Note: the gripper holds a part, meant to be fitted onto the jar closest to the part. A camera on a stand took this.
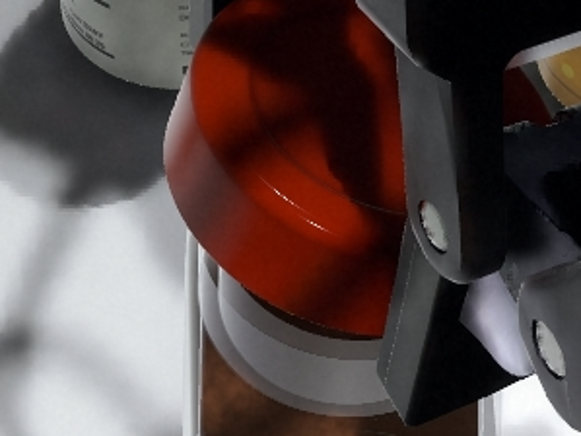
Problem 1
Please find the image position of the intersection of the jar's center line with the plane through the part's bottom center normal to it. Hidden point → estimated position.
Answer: [360, 174]
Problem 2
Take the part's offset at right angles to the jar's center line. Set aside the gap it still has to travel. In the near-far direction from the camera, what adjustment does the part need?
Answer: Move it farther from the camera.
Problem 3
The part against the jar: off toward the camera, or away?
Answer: toward the camera
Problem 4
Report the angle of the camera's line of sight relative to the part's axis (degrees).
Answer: 45
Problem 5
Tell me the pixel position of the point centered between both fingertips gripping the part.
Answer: [371, 211]
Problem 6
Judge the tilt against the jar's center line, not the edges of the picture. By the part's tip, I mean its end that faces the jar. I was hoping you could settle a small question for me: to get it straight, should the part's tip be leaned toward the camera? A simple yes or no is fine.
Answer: No
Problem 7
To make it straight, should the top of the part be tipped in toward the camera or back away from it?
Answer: It should be tipped 9 degrees in toward the camera.
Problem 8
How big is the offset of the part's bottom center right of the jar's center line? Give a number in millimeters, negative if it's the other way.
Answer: -1.2
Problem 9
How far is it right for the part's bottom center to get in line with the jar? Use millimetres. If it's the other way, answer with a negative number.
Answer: 1.2
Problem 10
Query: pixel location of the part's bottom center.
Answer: [348, 185]
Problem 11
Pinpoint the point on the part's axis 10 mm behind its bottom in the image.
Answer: [375, 129]
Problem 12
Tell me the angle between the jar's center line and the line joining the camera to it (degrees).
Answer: 34
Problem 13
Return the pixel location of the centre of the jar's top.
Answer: [354, 224]
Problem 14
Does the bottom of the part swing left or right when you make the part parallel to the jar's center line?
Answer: Right
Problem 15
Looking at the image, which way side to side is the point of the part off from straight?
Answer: Left
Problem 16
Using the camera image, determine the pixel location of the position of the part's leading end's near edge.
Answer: [336, 332]
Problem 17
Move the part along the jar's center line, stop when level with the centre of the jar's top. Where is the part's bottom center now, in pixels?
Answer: [342, 235]
